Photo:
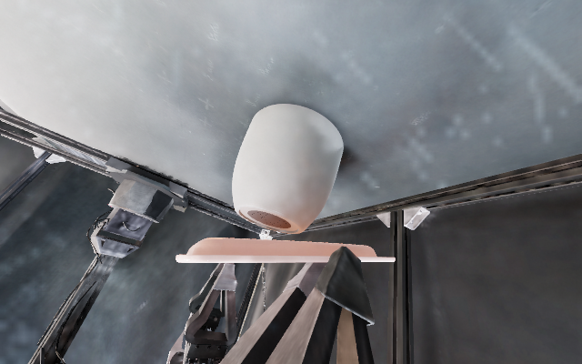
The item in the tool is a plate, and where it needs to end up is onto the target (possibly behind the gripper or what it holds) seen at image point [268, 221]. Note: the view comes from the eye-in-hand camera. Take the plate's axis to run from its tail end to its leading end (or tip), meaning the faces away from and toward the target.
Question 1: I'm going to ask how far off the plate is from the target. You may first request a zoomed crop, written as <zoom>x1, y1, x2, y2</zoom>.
<zoom>170, 90, 440, 360</zoom>
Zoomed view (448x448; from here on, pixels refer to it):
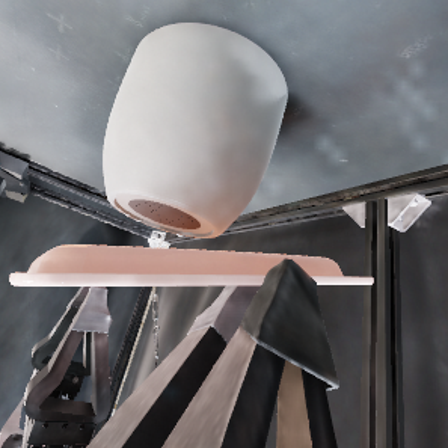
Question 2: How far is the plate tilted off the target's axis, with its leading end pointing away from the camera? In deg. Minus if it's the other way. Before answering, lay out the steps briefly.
If it were straight, the plate would be seen about 84° from end-on
It's seen about 88° from end-on
Its tail end leans 88 - 84 = 4° away from the camera, so its leading end points towards the camera
So: -4
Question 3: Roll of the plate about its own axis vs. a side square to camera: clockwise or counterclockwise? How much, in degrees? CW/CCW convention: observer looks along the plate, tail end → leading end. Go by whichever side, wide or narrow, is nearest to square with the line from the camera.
Clockwise, 20°
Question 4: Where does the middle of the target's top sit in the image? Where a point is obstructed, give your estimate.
x=163, y=218
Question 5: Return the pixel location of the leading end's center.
x=151, y=259
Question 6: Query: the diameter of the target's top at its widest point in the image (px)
120 px
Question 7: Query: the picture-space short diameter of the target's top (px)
30 px
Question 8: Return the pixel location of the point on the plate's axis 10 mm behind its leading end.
x=150, y=276
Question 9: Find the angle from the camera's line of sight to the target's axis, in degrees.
76°
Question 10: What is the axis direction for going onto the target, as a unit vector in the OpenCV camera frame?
[0.27, -0.85, 0.46]
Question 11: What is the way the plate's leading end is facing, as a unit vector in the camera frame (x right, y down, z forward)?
[0.01, -0.93, 0.37]
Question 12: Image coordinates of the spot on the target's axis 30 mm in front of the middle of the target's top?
x=147, y=266
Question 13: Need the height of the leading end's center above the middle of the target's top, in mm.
24.4 mm
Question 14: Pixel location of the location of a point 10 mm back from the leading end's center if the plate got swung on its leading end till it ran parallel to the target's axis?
x=145, y=276
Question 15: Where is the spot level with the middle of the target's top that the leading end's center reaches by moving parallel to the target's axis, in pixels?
x=163, y=223
